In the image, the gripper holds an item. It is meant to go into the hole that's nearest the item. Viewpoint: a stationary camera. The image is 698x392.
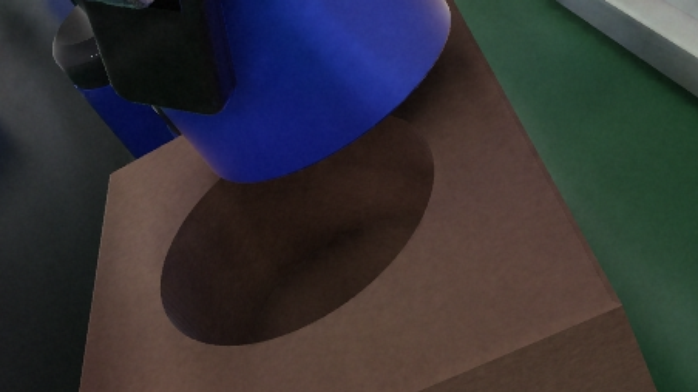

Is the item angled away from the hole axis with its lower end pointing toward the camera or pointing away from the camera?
toward

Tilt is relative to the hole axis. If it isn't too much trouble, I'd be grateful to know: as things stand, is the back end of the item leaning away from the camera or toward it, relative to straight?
Away

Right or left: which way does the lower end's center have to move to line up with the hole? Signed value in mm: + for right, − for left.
-20.7

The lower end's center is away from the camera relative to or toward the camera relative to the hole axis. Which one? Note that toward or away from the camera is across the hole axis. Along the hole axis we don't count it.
away

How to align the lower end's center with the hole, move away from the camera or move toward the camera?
toward

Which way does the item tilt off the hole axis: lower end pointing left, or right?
right

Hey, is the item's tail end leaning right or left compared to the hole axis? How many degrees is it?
2° left
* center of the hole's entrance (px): [289, 219]
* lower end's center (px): [323, 84]
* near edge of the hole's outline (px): [337, 308]
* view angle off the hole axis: 56°
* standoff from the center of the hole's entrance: 6.8 mm
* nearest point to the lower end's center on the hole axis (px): [271, 194]
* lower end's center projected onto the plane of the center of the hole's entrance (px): [338, 108]
